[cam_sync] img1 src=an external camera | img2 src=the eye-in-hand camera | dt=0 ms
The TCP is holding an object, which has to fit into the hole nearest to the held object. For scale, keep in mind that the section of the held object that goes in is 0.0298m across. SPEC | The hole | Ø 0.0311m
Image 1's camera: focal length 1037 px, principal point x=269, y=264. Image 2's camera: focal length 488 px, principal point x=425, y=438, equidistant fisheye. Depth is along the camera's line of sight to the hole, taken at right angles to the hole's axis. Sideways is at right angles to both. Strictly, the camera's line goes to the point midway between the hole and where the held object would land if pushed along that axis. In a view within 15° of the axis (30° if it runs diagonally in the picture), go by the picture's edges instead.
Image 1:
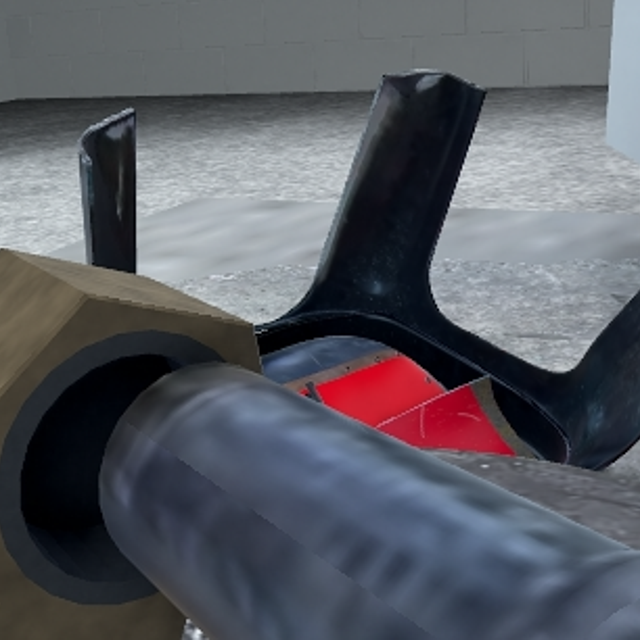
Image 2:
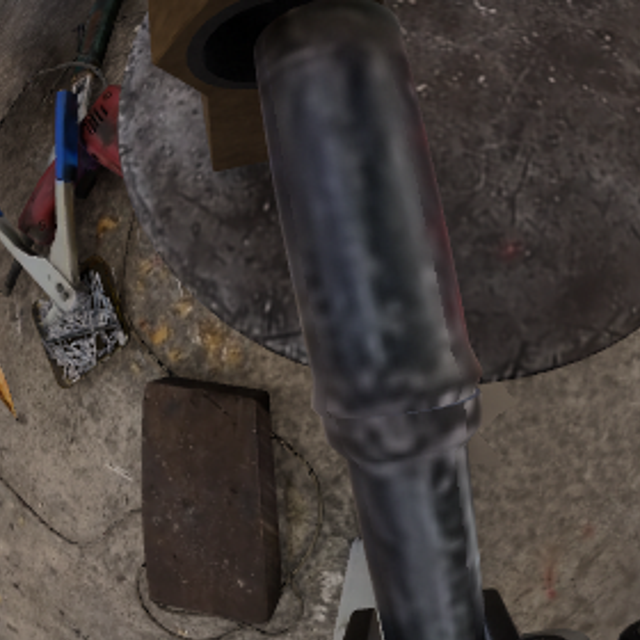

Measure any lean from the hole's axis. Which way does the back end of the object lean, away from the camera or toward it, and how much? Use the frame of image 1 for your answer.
Toward the camera, 2 degrees.
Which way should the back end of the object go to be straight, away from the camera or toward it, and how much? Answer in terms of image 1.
Away from the camera, 2 degrees.
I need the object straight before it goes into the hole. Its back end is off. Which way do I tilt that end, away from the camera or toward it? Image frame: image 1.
Away from the camera.
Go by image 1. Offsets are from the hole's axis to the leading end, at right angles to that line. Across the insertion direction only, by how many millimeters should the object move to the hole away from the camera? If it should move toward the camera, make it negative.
-8 mm
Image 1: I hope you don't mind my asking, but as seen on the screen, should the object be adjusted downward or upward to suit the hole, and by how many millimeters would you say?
Downward, 5 mm
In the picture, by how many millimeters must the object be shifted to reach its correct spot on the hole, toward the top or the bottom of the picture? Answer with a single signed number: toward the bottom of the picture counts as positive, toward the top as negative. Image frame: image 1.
+5 mm
